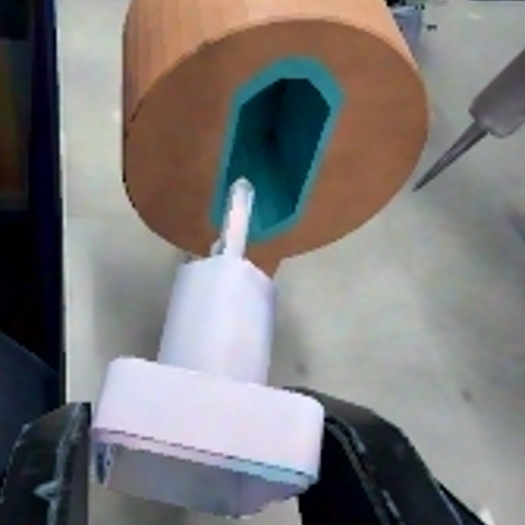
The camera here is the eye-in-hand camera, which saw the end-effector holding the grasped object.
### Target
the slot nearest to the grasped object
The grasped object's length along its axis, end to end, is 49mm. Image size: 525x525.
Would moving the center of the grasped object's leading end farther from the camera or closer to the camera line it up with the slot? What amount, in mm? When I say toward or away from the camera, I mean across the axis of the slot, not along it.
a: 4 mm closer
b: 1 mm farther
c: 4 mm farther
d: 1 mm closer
c
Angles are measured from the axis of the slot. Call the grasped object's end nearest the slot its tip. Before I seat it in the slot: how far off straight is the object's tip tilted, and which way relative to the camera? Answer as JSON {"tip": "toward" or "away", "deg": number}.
{"tip": "toward", "deg": 9}
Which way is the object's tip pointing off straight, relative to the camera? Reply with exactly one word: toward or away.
toward
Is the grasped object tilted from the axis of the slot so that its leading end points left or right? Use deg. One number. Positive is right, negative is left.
16
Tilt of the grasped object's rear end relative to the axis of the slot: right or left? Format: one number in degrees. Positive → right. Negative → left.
-16
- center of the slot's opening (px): (269, 164)
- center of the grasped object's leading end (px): (232, 214)
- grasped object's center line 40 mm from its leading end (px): (192, 432)
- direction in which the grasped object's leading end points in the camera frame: [0.22, -0.90, 0.37]
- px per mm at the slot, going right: 5.4
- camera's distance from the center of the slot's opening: 12.6 cm
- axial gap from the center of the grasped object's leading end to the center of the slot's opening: 15 mm
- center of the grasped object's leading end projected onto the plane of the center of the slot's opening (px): (223, 158)
